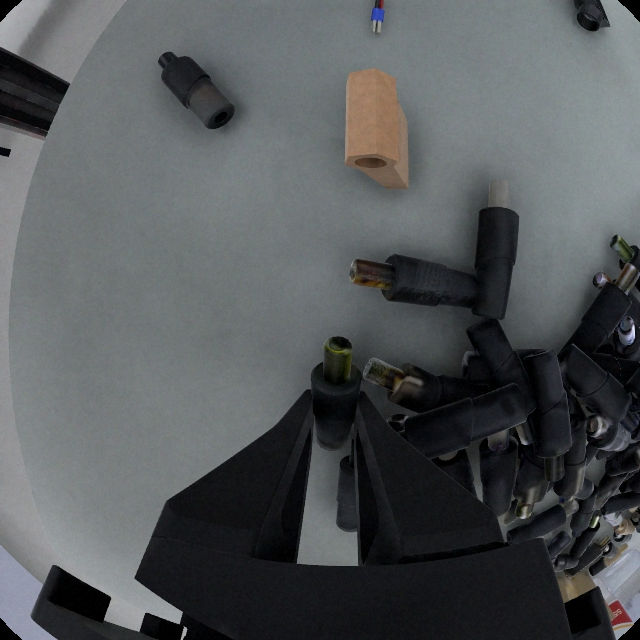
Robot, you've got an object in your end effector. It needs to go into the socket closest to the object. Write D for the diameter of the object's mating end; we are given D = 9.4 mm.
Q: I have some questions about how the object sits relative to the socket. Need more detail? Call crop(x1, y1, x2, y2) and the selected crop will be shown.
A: crop(100, 120, 460, 480)
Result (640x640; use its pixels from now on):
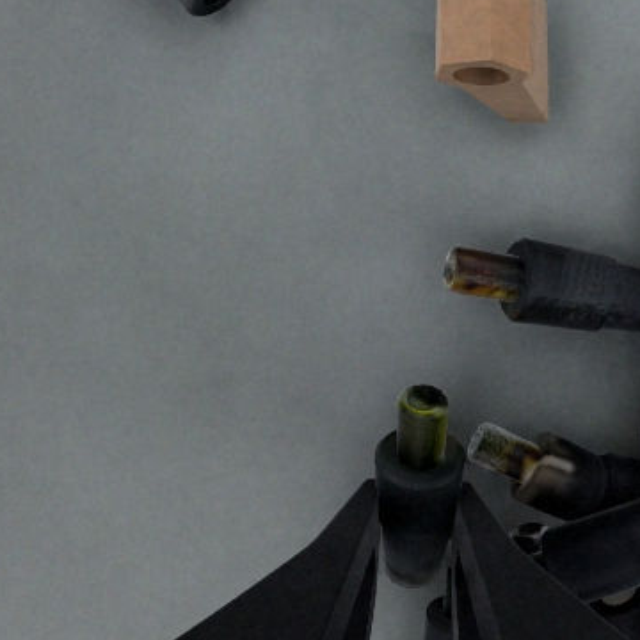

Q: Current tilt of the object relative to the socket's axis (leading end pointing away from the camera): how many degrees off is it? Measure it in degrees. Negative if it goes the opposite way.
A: -26

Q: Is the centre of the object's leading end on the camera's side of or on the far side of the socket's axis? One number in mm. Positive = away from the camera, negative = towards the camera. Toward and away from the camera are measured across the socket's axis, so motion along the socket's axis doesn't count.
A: 0.5

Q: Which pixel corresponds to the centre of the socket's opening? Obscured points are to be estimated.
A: x=481, y=76

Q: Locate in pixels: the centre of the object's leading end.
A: x=423, y=399

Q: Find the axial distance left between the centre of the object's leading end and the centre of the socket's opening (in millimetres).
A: 57.0 mm

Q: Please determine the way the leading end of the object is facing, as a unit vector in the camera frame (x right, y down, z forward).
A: [0.00, -0.80, -0.60]

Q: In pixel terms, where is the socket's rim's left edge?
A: x=452, y=75

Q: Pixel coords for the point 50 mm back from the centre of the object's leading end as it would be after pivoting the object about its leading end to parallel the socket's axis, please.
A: x=409, y=624

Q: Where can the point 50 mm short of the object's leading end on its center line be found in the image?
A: x=414, y=551

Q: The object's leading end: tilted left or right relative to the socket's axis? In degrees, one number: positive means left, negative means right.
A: -1

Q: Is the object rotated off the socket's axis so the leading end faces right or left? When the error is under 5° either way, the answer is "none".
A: none

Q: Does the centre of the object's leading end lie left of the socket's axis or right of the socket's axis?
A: Left
